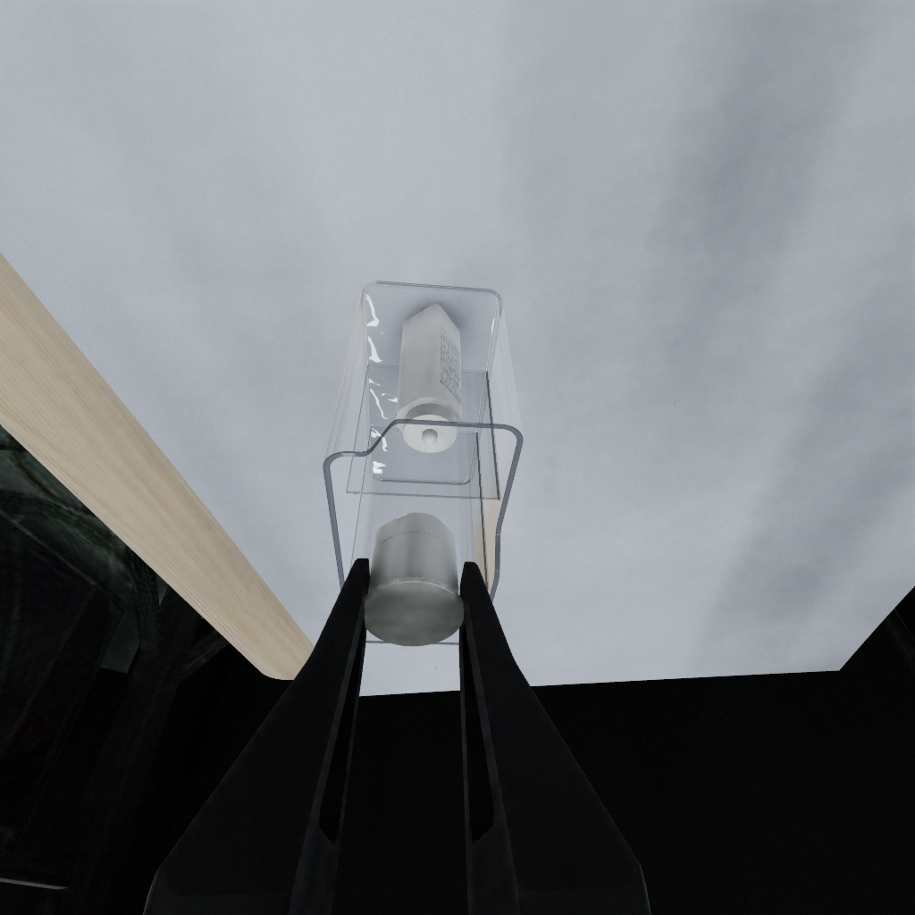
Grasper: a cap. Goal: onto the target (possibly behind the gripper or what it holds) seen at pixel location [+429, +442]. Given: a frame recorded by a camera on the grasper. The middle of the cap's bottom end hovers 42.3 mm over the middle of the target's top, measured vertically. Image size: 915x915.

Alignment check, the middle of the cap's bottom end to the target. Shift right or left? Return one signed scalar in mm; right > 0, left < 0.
3.2
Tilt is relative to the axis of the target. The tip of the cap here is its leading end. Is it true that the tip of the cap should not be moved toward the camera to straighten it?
No
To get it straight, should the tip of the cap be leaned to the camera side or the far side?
Lean it 10° to the camera side.
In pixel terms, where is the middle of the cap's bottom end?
(415, 542)
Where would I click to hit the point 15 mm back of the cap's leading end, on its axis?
(414, 582)
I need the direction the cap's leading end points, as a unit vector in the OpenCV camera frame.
[-0.04, -0.60, 0.80]
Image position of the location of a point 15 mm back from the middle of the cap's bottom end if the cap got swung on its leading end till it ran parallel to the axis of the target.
(413, 587)
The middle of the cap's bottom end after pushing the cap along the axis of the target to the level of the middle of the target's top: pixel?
(420, 441)
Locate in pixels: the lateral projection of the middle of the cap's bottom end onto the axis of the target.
(426, 543)
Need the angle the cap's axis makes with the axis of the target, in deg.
10
